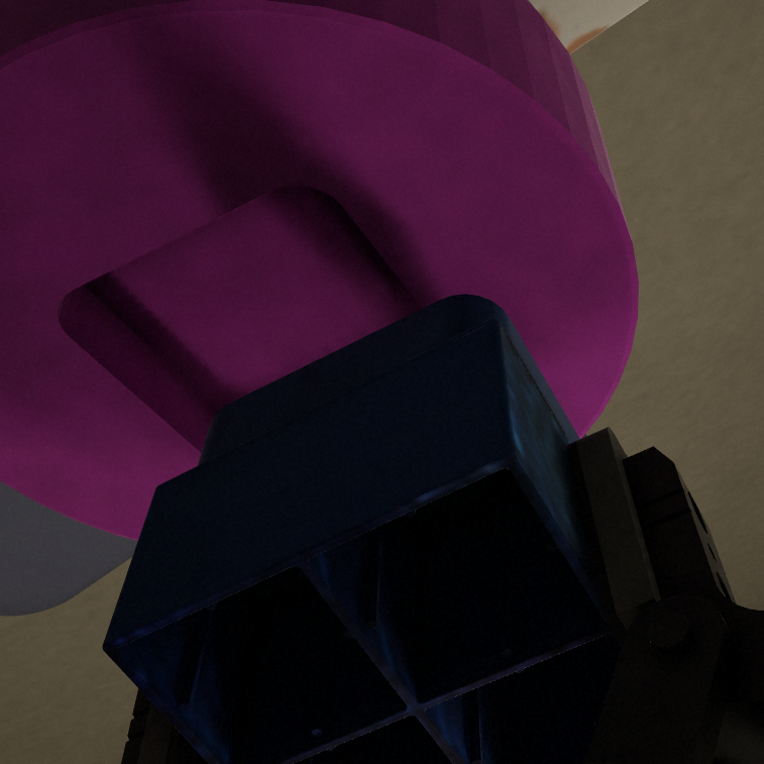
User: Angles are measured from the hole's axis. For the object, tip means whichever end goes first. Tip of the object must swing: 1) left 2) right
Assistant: 1
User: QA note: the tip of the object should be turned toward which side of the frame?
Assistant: Left
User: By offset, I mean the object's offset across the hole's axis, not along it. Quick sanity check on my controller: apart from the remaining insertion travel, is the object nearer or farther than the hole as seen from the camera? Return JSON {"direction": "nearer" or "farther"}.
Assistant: {"direction": "farther"}
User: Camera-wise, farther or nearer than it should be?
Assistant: Farther
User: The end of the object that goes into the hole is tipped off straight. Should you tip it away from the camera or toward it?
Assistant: toward
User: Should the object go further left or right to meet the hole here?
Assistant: left
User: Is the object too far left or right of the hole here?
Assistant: right
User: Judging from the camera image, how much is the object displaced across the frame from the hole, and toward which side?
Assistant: 27.5 mm toward the right
